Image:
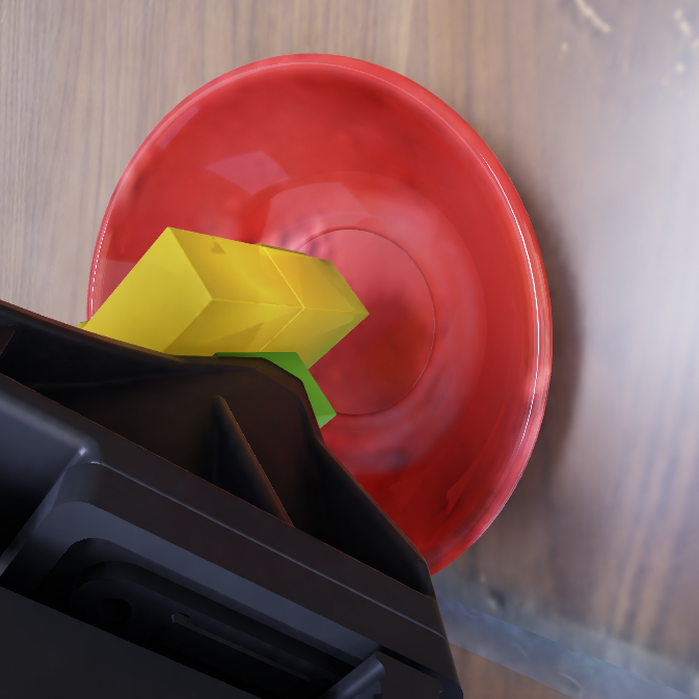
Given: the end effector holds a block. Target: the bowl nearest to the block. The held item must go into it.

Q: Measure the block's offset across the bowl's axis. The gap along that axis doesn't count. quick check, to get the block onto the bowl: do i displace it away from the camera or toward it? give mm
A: away from the camera, 6.1 mm
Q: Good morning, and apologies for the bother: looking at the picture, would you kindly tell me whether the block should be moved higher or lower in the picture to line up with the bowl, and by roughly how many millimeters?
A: Higher, by 8.9 mm
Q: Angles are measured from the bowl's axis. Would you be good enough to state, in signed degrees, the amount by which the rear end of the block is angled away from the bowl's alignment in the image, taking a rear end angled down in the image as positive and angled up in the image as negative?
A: -4.4°
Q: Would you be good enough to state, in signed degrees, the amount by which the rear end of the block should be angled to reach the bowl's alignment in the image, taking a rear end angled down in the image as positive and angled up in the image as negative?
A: +4.4°
